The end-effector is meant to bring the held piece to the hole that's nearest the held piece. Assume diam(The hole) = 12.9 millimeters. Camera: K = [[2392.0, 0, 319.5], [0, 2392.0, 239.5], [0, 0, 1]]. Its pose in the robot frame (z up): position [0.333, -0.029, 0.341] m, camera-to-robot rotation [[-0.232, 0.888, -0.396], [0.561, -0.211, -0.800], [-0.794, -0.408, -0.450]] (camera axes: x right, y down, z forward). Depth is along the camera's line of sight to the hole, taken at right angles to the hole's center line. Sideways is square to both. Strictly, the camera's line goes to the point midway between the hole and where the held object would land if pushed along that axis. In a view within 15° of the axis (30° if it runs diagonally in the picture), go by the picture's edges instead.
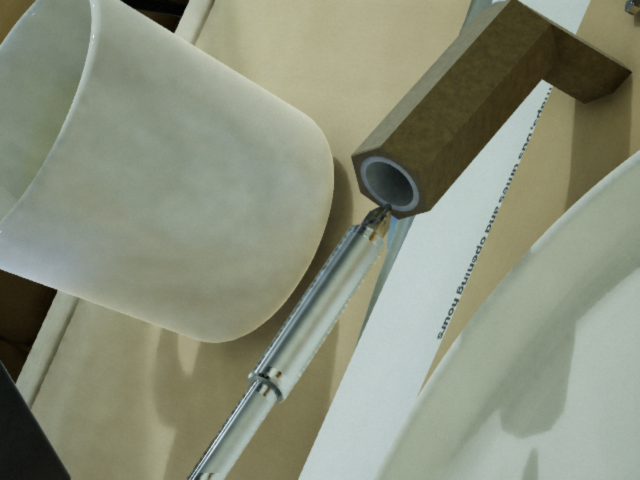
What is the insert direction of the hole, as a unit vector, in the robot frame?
[-0.90, 0.00, -0.43]
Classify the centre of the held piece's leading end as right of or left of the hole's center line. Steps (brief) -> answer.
Leading end at (389, 204), hole at (389, 184)
Gap along the axis ≈ 5.6 mm
Pushed straight in, it lands at (403, 189)
Its miss has a component of 13.7 px right
Scale that way ≈ 4.38 px/mm
Offset = 13.7 / 4.38 = 3.1 mm
Answer: Right
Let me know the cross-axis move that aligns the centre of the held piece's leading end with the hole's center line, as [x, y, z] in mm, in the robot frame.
[-1.0, -2.8, 2.2]
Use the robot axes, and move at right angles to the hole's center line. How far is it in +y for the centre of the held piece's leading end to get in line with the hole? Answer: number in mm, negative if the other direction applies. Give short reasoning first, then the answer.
Move right ≈ -3.1 mm, along [0.41, 0.29, -0.86]
Move away from the camera ≈ 2.0 mm, along [0.13, -0.96, -0.26]
y: -3.1 × 0.29 + 2.0 × -0.96 = -2.8 mm
Answer: -2.8
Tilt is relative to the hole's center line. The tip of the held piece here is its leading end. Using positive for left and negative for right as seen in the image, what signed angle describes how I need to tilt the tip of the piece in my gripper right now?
-6°
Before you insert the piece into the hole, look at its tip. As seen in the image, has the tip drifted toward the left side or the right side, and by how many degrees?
The left side, 6 degrees
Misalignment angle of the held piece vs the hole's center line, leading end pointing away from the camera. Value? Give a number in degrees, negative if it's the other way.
0
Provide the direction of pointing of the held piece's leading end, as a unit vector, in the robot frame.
[-0.94, -0.03, -0.34]
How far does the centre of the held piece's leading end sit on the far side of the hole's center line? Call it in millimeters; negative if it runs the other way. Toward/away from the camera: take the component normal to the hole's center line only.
-2.0
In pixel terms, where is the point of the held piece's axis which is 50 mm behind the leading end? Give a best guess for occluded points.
(283, 363)
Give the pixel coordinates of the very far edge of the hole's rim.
(378, 196)
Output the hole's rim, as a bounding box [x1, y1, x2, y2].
[365, 161, 413, 206]
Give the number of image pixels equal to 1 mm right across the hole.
4.4
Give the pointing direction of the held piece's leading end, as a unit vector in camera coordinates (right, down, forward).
[0.47, -0.69, 0.55]
